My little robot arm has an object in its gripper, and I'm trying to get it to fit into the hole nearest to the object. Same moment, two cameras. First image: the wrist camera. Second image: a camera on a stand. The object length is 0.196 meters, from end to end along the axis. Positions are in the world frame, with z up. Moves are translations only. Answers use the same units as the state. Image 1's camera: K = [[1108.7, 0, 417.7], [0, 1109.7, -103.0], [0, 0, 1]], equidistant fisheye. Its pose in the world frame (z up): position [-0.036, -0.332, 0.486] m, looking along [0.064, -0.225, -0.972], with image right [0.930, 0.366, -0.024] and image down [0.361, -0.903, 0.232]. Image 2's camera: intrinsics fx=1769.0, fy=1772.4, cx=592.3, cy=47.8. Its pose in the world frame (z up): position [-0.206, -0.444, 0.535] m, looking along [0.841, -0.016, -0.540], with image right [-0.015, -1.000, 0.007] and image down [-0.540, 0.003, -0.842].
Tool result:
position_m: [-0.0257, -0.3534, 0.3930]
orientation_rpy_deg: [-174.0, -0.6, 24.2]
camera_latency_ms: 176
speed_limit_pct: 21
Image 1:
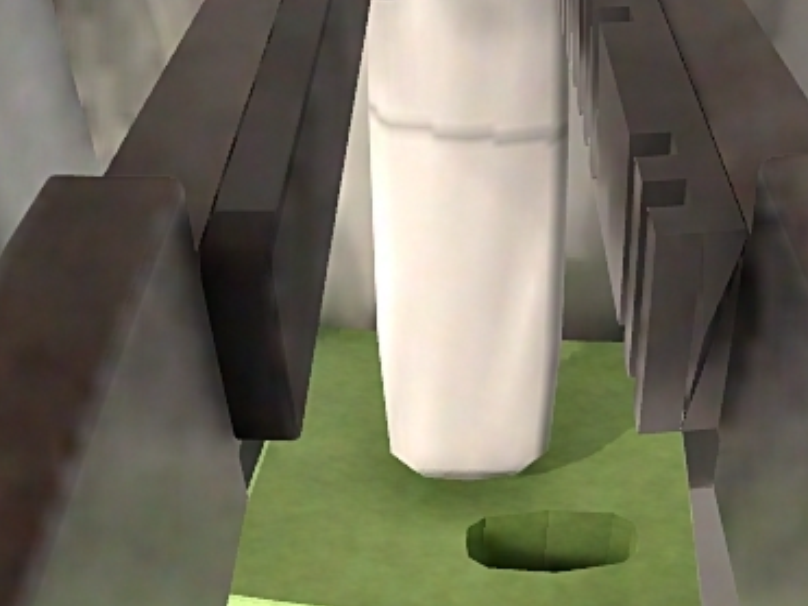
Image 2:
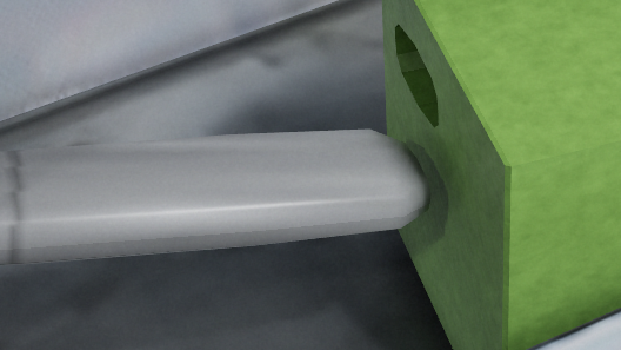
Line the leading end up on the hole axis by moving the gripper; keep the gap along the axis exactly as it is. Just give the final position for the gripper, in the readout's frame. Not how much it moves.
[-0.0165, -0.3497, 0.4039]
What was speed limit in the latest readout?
21%
